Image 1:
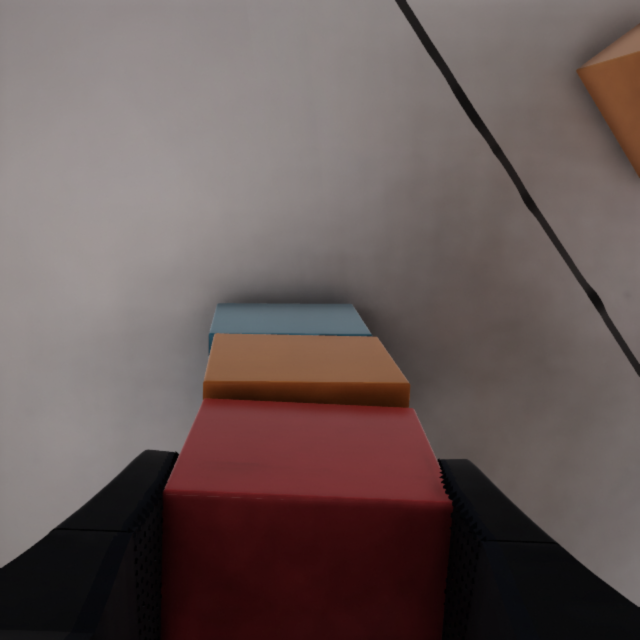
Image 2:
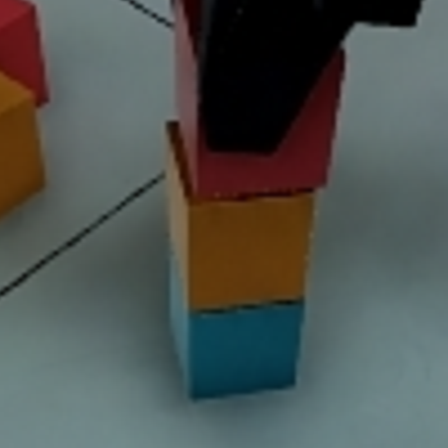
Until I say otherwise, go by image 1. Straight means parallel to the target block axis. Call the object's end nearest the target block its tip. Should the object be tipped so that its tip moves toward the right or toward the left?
Its tip should move toward the left.
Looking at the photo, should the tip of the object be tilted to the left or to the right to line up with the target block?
To the left.
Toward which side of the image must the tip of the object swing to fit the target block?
Left
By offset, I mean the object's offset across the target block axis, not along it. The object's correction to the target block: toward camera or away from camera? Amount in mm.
Toward camera, 3.0 mm.
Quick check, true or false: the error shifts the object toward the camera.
False
